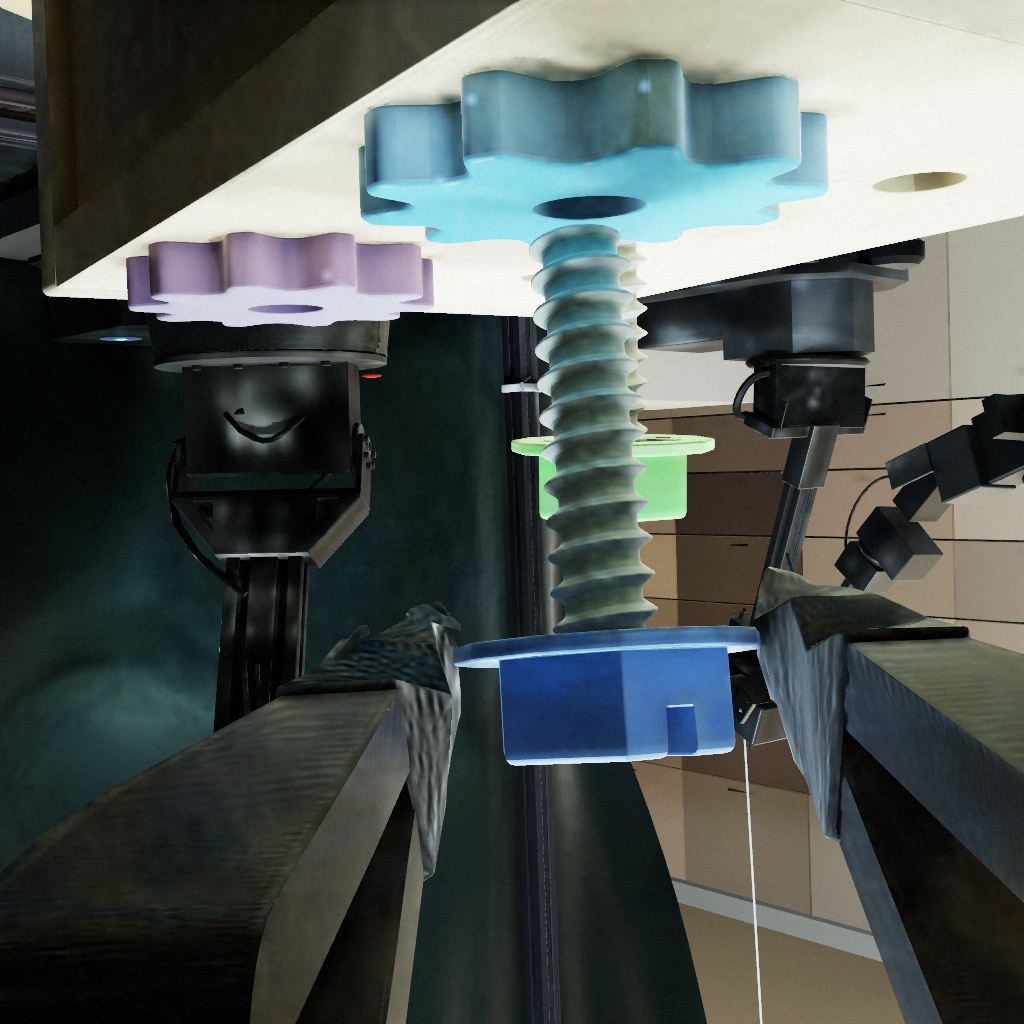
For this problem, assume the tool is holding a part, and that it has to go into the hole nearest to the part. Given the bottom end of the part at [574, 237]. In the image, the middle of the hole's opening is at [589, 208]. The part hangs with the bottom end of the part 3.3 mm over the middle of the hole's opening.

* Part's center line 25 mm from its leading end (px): [588, 446]
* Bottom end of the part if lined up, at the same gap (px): [590, 237]
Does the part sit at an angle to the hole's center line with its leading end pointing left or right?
Left
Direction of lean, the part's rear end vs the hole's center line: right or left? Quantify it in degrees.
2 degrees right
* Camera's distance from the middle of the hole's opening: 14.9 cm
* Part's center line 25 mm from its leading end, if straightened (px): [581, 451]
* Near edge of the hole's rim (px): [589, 196]
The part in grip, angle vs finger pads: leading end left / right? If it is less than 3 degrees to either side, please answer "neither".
neither
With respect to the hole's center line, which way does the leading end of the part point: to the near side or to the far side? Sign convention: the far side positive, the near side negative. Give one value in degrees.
11
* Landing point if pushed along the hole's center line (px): [573, 208]
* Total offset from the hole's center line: 1.9 mm
